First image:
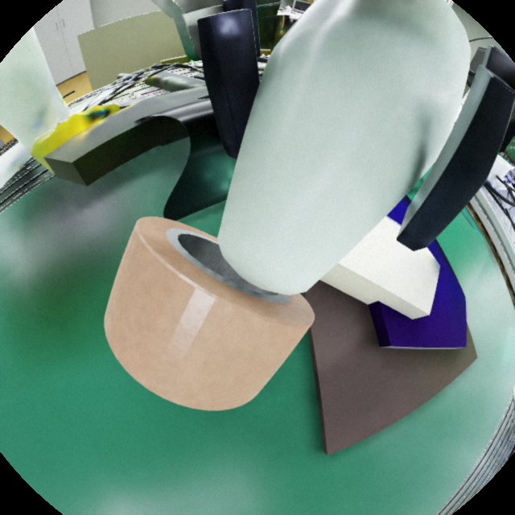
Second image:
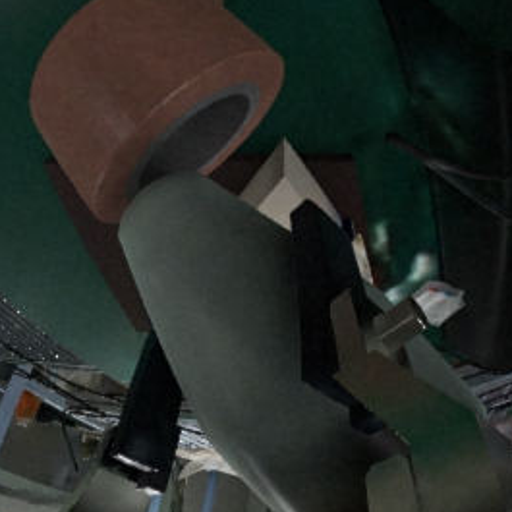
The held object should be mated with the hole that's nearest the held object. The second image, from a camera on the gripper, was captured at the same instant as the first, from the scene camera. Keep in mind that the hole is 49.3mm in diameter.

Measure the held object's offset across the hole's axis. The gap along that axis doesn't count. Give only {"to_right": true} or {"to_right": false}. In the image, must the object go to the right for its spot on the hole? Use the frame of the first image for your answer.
{"to_right": false}
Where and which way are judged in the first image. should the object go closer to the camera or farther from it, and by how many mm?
farther from the camera, 20.2 mm
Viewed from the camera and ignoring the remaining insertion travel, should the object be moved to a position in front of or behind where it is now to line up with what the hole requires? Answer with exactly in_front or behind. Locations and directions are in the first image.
behind
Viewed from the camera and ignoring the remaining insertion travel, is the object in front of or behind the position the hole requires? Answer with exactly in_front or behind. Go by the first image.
in_front
